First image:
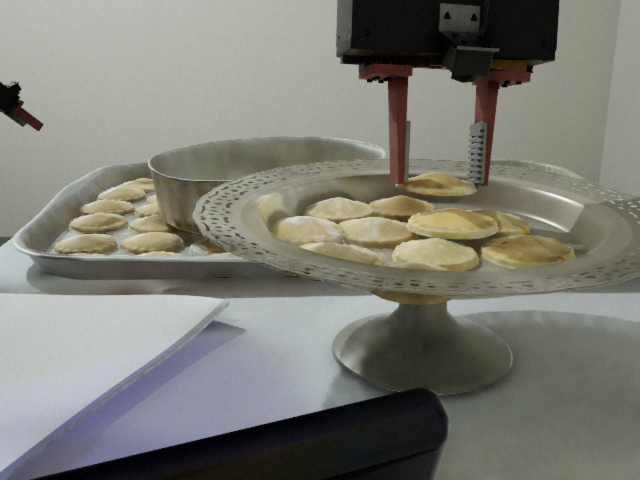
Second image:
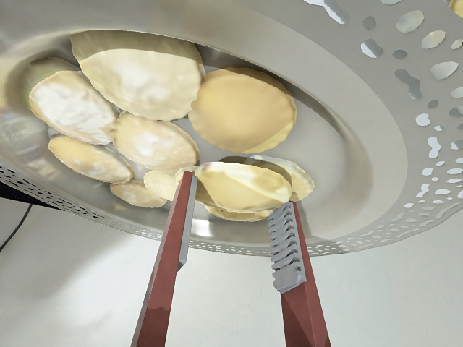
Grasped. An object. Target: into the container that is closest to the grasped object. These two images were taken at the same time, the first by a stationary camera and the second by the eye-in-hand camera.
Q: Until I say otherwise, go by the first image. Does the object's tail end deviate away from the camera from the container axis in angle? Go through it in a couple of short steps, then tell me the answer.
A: If it were straight, the object would be seen about 76° from end-on
It's seen about 80° from end-on
Its tail end leans 80 - 76 = 4° away from the camera, so its leading end points towards the camera
=> Yes
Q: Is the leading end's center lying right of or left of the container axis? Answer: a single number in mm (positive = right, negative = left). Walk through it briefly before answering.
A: Leading end at [437, 188], container at [430, 212]
Gap along the axis ≈ 4.3 mm
Pushed straight in, it lands at [436, 194]
Its miss has a component of 6.0 px right
Scale that way ≈ 1.53 px/mm
Offset = 6.0 / 1.53 = 3.9 mm
=> 3.9
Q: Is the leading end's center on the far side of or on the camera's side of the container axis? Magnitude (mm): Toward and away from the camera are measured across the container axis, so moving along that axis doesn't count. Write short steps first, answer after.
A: The first image: leading end at [437, 188], container at [430, 212]
The second image: leading end at [240, 189], container at [188, 196]
Let g be the gap along the axis, d the offset away from the first image's camera, and s the offset to the right in the first image
s ≈ 3.9 mm
In the first image it looks 16.4 mm out along the axis: 0.96 g + 0.27 d = 16.4
In the second image it looks -10.8 mm out along the axis: 0.92 g - 0.34 d + 0.19 s = -10.8
Solving: g = 4.3 mm, d = 45.5 mm
=> 45.5 mm to the far side
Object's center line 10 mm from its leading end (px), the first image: [438, 174]
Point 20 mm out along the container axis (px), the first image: [431, 181]
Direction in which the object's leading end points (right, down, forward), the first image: [-0.05, 0.97, 0.25]
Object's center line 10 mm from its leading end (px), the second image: [239, 206]
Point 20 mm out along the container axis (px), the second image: [180, 224]
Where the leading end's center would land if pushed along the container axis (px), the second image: [241, 182]
